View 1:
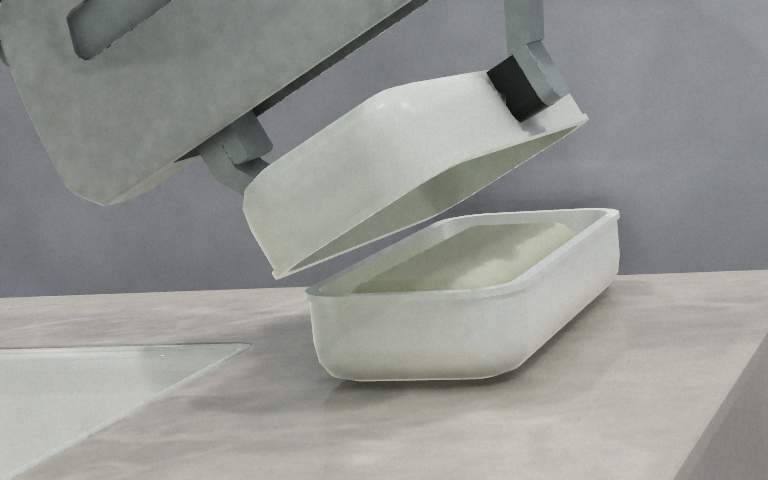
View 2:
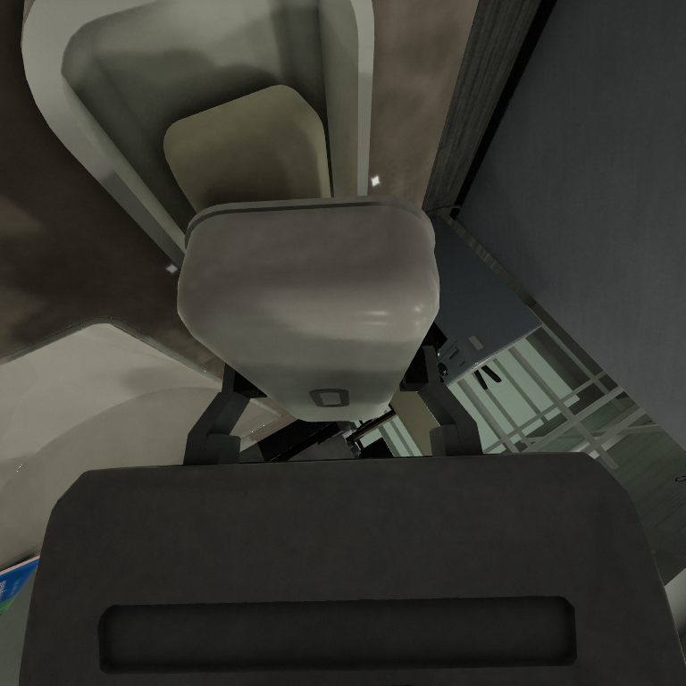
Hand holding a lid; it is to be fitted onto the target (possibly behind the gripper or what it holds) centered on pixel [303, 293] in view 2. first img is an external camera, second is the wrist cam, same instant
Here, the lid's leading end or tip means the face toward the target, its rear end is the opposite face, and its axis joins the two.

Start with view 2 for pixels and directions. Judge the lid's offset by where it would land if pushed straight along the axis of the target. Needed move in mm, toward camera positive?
17.4 mm
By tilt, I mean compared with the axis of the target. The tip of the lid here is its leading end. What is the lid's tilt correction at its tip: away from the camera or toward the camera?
The tip needs 6° toward the camera.
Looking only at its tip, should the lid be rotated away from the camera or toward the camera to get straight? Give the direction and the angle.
Toward the camera, 6°
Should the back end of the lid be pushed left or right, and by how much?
Right, 27°
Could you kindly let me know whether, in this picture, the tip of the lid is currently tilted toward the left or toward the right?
The tip is tilted toward the right.
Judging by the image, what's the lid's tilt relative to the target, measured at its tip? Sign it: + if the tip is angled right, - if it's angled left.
27°
